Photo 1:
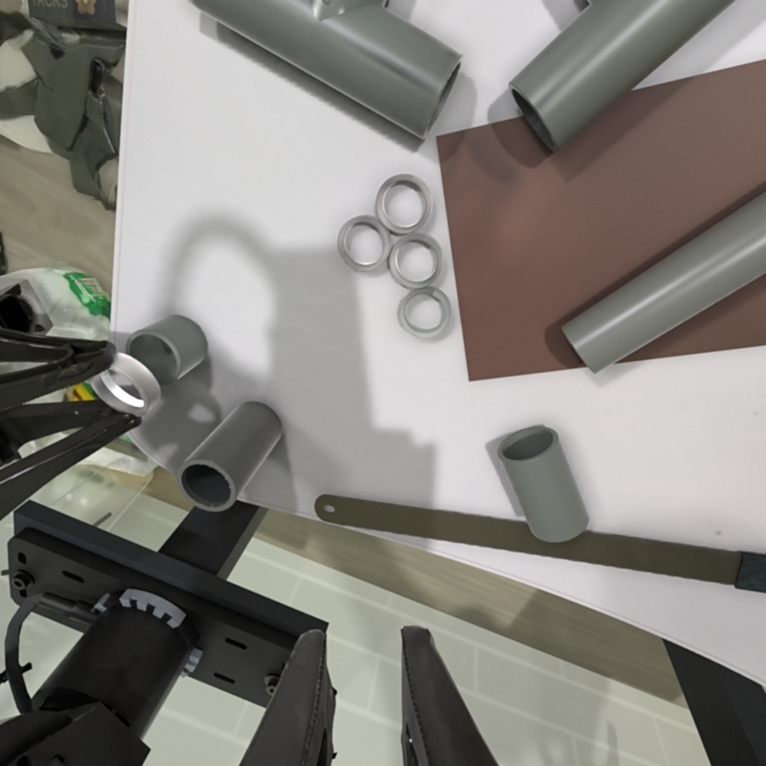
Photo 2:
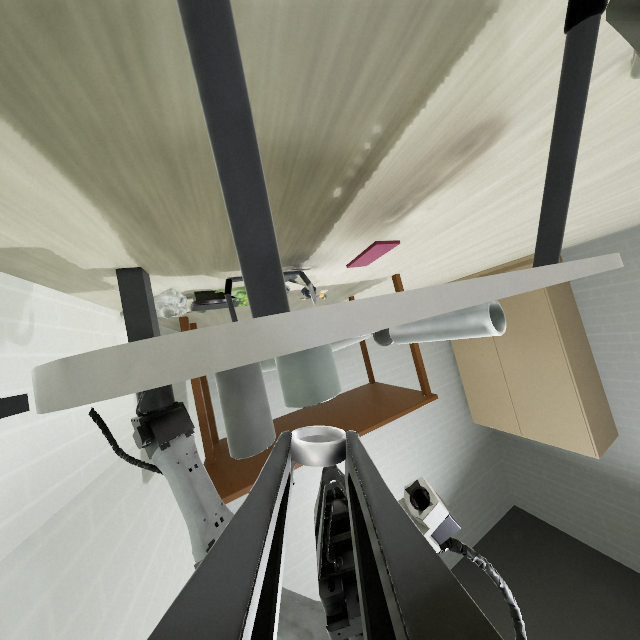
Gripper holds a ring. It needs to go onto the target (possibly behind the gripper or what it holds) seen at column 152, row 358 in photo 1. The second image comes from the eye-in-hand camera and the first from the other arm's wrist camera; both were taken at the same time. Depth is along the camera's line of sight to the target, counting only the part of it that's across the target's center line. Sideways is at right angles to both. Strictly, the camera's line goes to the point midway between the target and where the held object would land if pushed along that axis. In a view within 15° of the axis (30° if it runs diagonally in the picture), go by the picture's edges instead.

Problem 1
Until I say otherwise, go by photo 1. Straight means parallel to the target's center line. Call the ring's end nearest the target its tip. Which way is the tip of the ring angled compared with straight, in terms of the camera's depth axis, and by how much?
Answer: Toward the camera, 14°

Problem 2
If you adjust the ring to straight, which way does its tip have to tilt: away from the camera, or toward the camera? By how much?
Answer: Away from the camera, 14 degrees

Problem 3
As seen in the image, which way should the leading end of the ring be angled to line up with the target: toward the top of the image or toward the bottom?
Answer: bottom

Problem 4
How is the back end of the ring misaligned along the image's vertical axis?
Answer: Tilted down

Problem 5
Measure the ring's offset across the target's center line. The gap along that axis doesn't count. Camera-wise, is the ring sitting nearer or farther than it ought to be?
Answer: nearer

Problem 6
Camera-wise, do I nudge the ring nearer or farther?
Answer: farther

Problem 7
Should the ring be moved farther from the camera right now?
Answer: Yes

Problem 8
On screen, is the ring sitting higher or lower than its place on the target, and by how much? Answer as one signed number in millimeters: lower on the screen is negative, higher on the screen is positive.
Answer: -2.5 mm

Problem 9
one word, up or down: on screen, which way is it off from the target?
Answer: down
